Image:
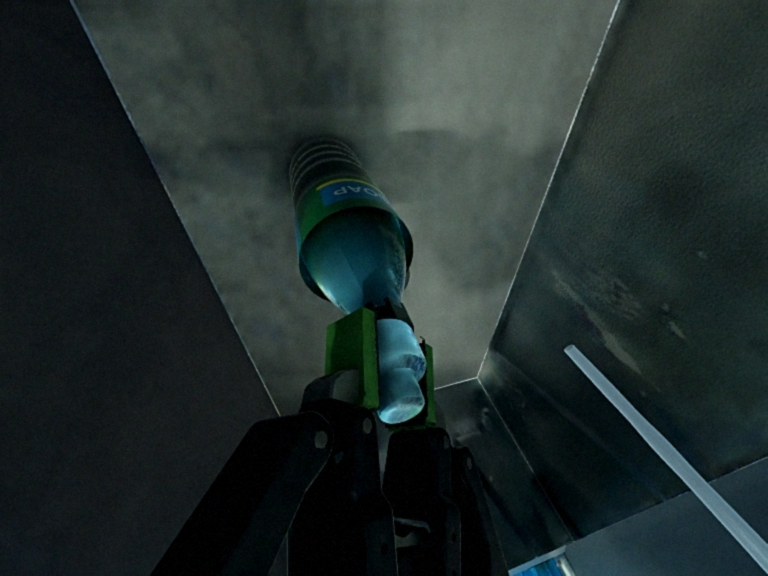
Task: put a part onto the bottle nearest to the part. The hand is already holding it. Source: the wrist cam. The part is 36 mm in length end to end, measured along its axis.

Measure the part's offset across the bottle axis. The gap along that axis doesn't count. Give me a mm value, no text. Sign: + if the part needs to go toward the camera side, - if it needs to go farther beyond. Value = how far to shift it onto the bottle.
-7

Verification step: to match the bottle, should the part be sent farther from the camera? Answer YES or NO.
YES

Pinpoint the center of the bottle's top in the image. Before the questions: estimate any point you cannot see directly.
[389, 340]

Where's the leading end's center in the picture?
[378, 343]

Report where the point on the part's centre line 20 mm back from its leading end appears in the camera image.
[391, 378]

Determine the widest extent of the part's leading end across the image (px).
72

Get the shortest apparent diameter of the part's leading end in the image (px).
44

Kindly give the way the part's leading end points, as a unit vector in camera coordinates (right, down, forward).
[-0.29, -0.62, 0.73]

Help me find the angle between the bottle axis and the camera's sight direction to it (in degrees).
53

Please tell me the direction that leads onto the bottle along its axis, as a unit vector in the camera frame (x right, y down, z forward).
[-0.28, -0.62, 0.73]

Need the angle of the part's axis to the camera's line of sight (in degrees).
53

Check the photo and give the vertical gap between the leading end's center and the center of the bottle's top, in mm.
4

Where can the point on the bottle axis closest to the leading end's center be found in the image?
[391, 346]

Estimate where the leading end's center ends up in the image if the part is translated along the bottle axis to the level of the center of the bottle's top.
[376, 336]

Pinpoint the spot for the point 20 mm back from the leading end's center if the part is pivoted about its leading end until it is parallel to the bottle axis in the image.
[390, 378]
